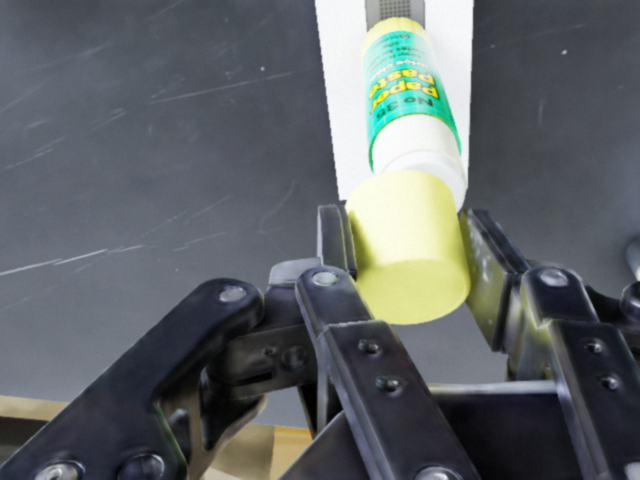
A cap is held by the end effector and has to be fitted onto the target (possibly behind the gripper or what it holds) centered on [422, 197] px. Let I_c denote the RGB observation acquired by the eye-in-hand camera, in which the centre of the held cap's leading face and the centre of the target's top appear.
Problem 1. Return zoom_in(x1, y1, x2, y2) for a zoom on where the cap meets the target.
zoom_in(290, 90, 560, 360)
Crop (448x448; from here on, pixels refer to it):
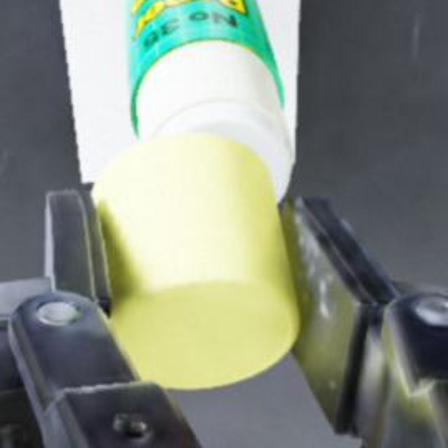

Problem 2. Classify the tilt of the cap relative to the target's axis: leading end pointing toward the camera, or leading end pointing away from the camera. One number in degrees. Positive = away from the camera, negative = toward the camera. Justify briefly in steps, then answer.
Leading end at (181, 196)
20 mm back along its center line: (194, 291)
If it were straight, that would be at (190, 272)
The difference has a component of 20.3 px away from the camera
At about 4.91 px/mm, that's 20.3 / 4.91 = 4.1 mm
Its back end leans asin(4.1 / 20) = 12° that way, so its leading end points toward the camera
Answer: -12

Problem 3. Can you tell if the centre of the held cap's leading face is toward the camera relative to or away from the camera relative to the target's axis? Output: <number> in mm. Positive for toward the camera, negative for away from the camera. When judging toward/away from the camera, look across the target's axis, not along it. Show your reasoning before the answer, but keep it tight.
Leading end at (181, 196), target at (220, 179)
Gap along the axis ≈ 8.2 mm
Pushed straight on, it lands at (177, 169)
Its miss has a component of 16.2 px toward the camera
Scale that way ≈ 4.69 px/mm
Offset = 16.2 / 4.69 = 3.5 mm
Answer: +3.5
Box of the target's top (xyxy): [149, 117, 292, 235]
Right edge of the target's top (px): (292, 167)
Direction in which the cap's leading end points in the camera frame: [-0.02, -0.77, 0.64]
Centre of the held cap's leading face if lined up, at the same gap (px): (225, 206)
